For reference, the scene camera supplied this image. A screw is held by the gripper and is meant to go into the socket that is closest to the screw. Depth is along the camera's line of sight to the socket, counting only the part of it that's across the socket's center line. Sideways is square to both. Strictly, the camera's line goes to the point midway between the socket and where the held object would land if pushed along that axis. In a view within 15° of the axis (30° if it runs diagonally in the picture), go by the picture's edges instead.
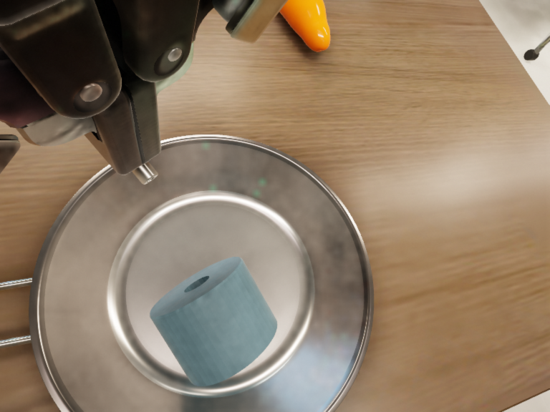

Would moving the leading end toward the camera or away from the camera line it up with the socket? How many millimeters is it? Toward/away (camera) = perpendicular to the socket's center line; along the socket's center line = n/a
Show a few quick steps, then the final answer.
Leading end at (151, 179), socket at (196, 283)
Gap along the axis ≈ 34.9 mm
Pushed straight in, it lands at (207, 276)
Its miss has a component of 0.2 px away from the camera
Scale that way ≈ 0.7 px/mm
Offset = 0.2 / 0.7 = 0.3 mm
Answer: toward, 0.3 mm

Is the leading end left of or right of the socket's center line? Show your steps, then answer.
Leading end at (151, 179), socket at (196, 283)
Gap along the axis ≈ 34.9 mm
Pushed straight in, it lands at (207, 276)
Its miss has a component of 13.3 px right
Scale that way ≈ 3.32 px/mm
Offset = 13.3 / 3.32 = 4.0 mm
Answer: right
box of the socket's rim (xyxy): [184, 275, 209, 292]
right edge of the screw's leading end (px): (158, 174)
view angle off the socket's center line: 77°
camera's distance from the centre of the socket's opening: 10.8 cm
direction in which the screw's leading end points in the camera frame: [0.59, 0.79, 0.17]
